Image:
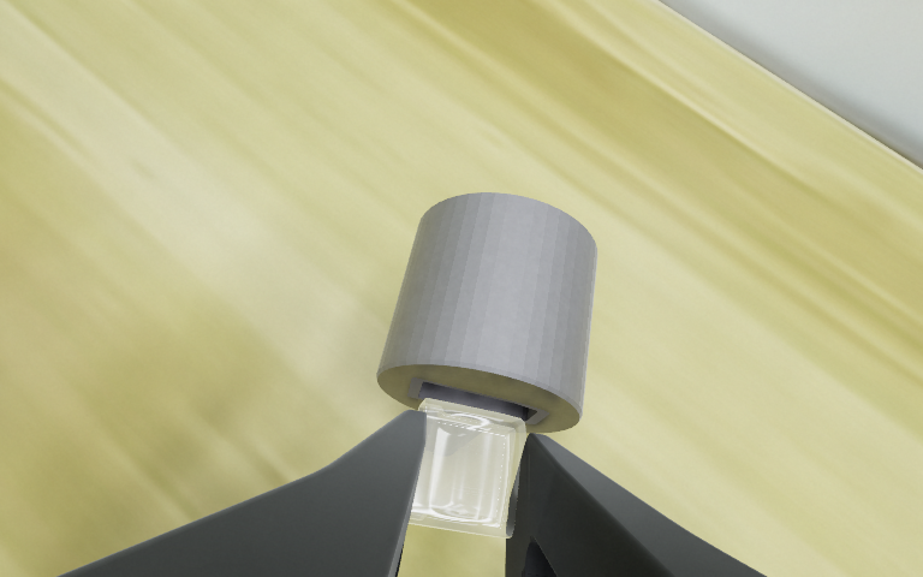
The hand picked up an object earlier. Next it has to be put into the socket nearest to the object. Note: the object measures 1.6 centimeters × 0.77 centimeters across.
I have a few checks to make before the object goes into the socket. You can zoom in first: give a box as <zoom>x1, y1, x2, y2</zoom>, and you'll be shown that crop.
<zoom>400, 340, 620, 560</zoom>
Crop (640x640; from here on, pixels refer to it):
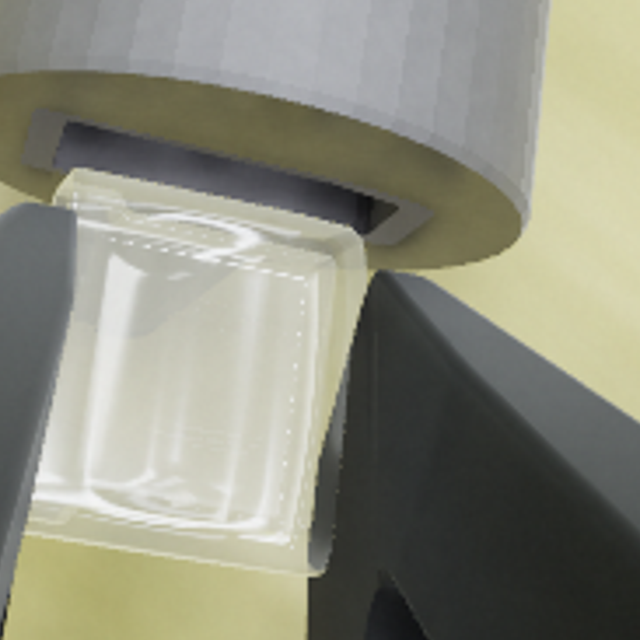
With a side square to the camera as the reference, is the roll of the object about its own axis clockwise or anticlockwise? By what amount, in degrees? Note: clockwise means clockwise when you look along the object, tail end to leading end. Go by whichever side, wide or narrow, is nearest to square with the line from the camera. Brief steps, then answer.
Across its leading end, its midline runs from [64, 176] to [352, 233]
Square to the camera, that would run from [62, 183] to [359, 227]
So it's rolled about 13° clockwise
Final answer: Clockwise, 13°
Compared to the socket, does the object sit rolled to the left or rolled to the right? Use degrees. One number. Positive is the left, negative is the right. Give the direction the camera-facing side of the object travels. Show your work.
Across its leading end, its midline runs from [64, 176] to [352, 233]
Matched to the socket, that would run from [62, 179] to [355, 231]
So it's rolled about 5° to the right
Final answer: -5
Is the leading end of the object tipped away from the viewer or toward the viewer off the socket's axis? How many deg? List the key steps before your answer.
If it were straight, the object would be seen about 75° from end-on
It's seen about 77° from end-on
Its tail end leans 77 - 75 = 2° away from the viewer, so its leading end points toward the viewer
Final answer: Toward, 2°
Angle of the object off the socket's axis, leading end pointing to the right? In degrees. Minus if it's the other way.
-3
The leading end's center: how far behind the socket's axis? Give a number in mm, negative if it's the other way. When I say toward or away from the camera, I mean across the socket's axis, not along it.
-1.5
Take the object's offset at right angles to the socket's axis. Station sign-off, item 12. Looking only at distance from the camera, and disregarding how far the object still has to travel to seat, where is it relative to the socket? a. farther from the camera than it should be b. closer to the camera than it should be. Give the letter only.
b
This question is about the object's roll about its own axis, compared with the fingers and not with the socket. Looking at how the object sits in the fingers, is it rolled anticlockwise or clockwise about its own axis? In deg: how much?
Clockwise, 6°
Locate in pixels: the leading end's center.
[210, 205]
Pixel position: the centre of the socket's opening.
[221, 183]
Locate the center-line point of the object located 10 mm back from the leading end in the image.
[183, 406]
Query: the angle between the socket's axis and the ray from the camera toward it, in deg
75°
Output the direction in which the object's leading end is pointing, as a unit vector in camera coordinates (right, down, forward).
[0.14, -0.89, 0.43]
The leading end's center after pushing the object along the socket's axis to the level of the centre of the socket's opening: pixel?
[216, 174]
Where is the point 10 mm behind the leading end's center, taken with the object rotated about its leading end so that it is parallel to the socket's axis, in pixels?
[172, 404]
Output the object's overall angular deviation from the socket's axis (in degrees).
3°
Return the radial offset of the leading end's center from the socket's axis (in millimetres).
1.6 mm
